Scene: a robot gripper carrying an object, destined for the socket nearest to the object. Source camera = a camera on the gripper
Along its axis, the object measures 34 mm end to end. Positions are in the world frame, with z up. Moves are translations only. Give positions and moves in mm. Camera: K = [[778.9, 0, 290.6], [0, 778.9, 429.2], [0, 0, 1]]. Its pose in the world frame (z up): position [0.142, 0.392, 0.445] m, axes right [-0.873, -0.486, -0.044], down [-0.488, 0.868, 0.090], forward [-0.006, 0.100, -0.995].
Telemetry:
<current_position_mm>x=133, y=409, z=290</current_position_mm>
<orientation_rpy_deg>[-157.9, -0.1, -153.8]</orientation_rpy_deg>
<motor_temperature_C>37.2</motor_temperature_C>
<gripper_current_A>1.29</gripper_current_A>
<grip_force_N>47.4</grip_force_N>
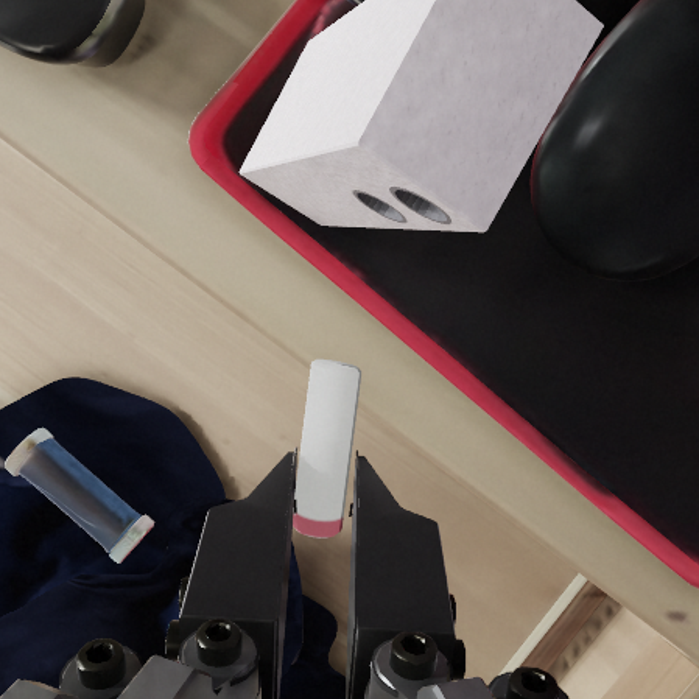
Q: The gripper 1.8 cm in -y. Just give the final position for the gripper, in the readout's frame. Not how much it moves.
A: x=133, y=391, z=290
